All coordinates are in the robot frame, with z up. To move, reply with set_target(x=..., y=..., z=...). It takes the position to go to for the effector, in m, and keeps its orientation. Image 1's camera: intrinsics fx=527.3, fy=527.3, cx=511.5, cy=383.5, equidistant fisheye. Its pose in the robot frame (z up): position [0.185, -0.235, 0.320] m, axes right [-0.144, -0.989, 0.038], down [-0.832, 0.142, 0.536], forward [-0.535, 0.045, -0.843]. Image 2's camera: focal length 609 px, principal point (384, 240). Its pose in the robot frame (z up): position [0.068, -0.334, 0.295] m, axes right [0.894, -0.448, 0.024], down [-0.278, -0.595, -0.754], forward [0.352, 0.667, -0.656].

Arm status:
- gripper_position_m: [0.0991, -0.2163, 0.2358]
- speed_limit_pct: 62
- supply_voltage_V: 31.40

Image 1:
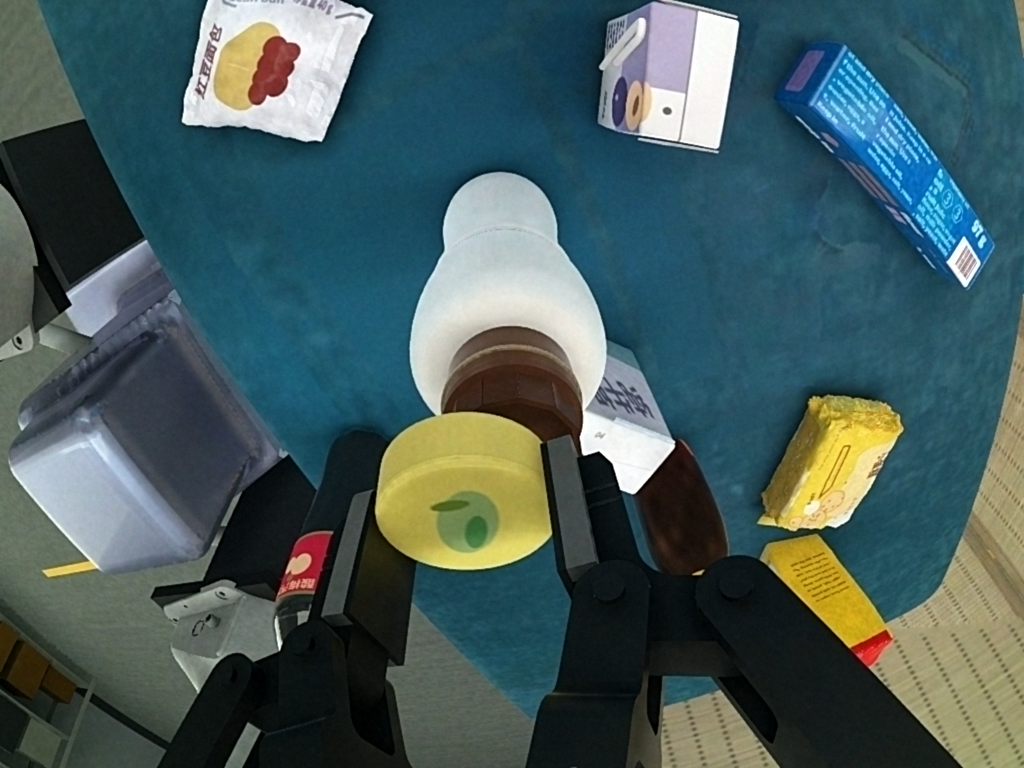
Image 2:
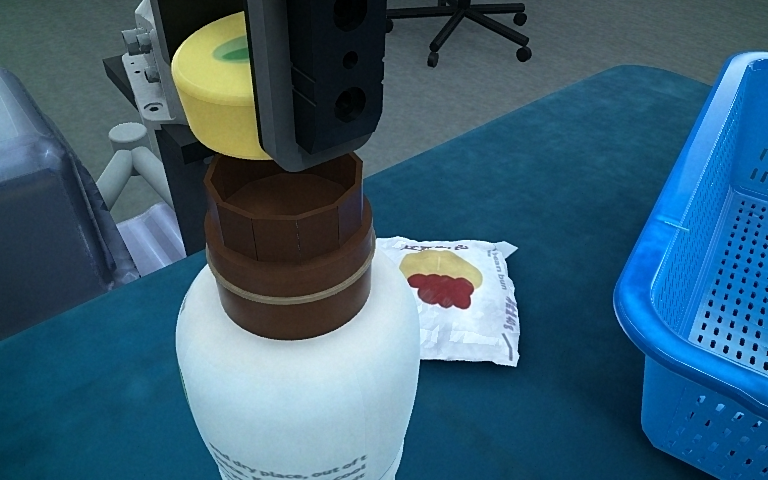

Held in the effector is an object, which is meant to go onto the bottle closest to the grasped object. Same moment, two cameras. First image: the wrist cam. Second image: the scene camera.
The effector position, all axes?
[0.0991, -0.2163, 0.2358]
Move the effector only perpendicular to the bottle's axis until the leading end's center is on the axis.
set_target(x=0.0952, y=-0.2274, z=0.2358)
